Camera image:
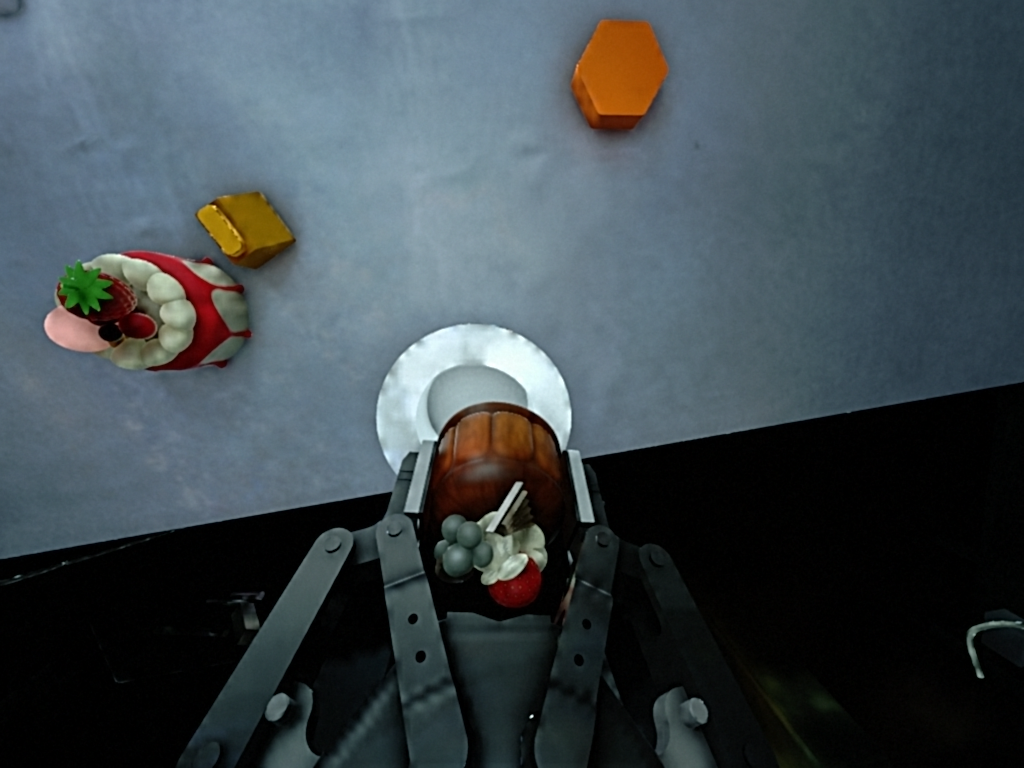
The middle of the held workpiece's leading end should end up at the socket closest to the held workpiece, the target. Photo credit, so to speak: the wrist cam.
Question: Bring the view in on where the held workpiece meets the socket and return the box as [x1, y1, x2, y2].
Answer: [290, 260, 680, 650]
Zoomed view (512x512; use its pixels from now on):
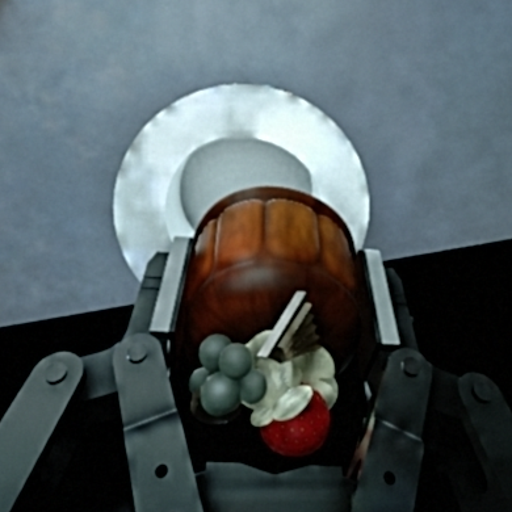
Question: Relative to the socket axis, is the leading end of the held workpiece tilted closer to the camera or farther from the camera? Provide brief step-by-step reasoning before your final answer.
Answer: Leading end at (273, 257)
50 mm back along its center line: (268, 357)
If it were straight, that would be at (277, 325)
The difference has a component of 33.7 px farther from the camera
At about 3.2 px/mm, that's 33.7 / 3.2 = 10.5 mm
Its tail end leans asin(10.5 / 50) = 12° that way, so its leading end points closer to the camera
Final answer: closer
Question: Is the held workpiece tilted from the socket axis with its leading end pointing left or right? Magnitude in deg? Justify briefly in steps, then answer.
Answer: Leading end at (273, 257)
50 mm back along its center line: (268, 357)
If it were straight, that would be at (277, 325)
The difference has a component of 8.0 px left
At about 3.51 px/mm, that's 8.0 / 3.51 = 2.3 mm
Its tail end leans asin(2.3 / 50) = 3° that way, so its leading end points right
Final answer: right, 3°
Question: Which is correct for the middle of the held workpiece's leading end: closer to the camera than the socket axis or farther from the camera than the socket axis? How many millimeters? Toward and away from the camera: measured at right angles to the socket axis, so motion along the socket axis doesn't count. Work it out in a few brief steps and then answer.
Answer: Leading end at (273, 257), socket at (243, 213)
Gap along the axis ≈ 18.2 mm
Pushed straight in, it lands at (271, 241)
Its miss has a component of 27.4 px farther from the camera
Scale that way ≈ 2.26 px/mm
Offset = 27.4 / 2.26 = 12.1 mm
Final answer: farther, 12.1 mm
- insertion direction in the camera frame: [-0.07, -0.18, 0.98]
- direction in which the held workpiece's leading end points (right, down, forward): [-0.01, -0.38, 0.92]
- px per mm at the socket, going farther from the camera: 2.3
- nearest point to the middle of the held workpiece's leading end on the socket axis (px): (241, 227)
